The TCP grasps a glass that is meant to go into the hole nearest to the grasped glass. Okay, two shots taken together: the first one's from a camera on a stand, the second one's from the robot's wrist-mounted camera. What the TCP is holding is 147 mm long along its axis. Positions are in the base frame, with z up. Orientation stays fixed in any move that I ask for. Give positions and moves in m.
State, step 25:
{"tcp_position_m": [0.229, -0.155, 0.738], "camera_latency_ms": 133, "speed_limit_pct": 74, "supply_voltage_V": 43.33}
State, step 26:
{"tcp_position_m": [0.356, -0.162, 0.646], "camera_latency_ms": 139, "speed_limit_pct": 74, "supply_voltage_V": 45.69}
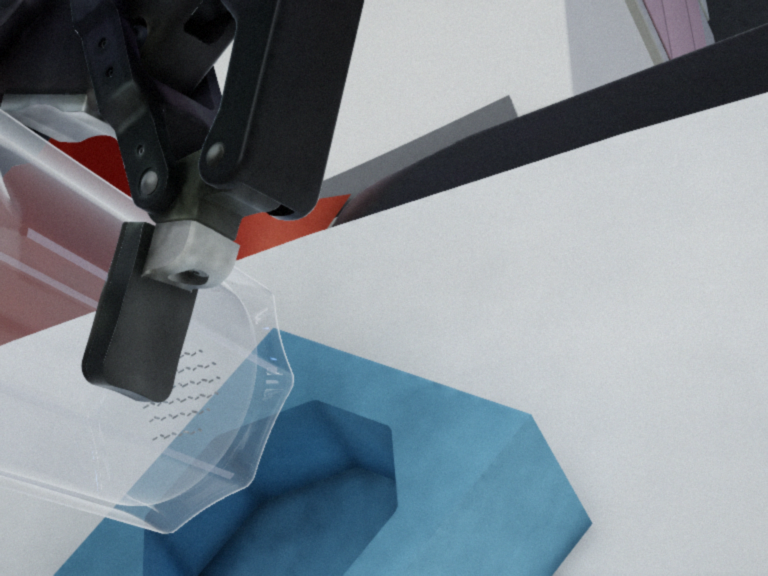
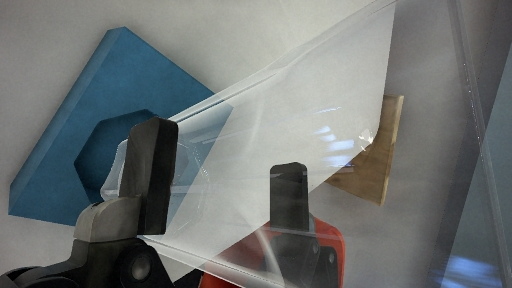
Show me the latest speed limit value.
74%

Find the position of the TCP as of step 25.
[0.229, -0.155, 0.738]

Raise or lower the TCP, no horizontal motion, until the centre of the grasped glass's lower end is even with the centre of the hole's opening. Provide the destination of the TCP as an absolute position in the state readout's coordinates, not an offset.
[0.356, -0.162, 0.601]
